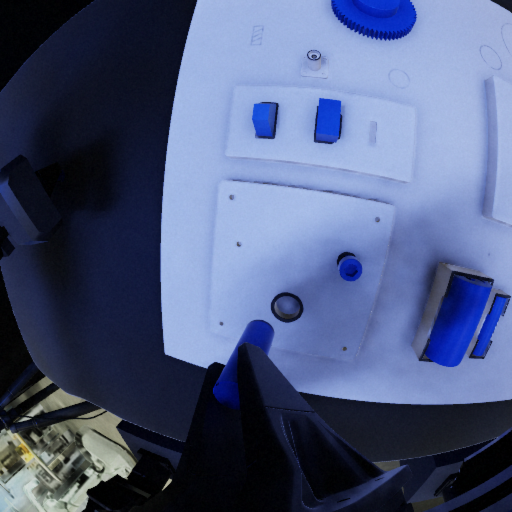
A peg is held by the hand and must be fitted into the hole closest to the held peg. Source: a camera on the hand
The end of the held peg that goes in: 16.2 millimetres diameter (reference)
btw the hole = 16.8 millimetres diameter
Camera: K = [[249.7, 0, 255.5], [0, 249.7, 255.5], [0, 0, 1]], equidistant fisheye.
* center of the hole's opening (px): [287, 308]
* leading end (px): [260, 331]
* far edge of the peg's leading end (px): [255, 342]
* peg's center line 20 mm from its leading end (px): [251, 353]
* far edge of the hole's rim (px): [282, 318]
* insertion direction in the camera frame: [0.24, -0.23, 0.94]
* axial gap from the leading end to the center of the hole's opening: 34.3 mm
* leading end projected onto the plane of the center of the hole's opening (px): [271, 306]
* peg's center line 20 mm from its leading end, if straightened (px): [250, 352]
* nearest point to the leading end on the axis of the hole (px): [278, 334]
